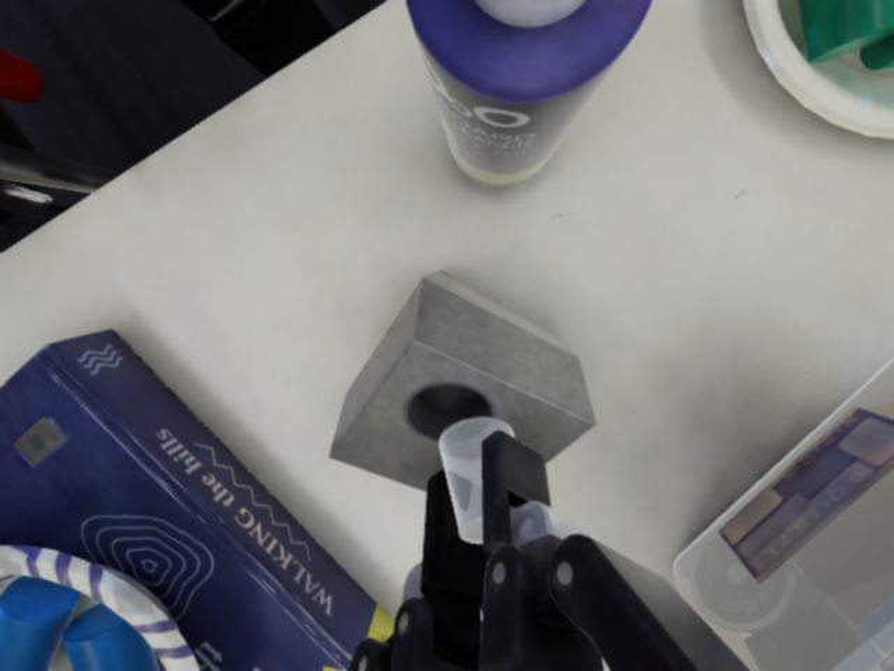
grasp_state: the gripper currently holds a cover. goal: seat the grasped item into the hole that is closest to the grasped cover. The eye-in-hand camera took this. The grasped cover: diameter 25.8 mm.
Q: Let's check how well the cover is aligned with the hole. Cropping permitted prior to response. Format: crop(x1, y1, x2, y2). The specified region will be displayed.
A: crop(380, 300, 610, 530)
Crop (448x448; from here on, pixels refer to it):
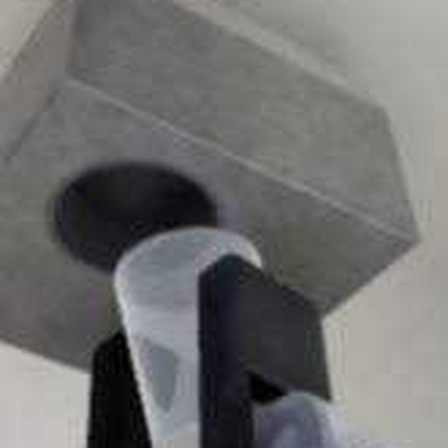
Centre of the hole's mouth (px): (135, 222)
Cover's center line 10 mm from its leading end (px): (195, 322)
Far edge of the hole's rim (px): (136, 274)
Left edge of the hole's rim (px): (52, 221)
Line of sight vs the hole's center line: 49°
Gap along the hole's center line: 3.3 mm
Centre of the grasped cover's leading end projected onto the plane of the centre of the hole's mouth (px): (187, 255)
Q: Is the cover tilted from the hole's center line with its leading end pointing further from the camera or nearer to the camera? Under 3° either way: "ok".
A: Nearer
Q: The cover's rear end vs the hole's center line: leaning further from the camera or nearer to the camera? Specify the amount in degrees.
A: Further, 5°
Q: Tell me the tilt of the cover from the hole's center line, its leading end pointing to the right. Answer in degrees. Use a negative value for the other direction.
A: -7
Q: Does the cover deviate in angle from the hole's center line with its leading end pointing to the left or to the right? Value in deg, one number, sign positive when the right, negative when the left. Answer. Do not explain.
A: -7
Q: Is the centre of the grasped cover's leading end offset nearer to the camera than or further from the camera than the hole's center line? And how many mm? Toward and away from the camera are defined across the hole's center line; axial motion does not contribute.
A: Further, 8.5 mm
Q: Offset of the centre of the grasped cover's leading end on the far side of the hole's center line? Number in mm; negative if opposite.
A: 8.5
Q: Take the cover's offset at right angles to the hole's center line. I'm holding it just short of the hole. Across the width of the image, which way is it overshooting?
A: To the right.
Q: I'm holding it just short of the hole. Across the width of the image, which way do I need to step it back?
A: To the left.
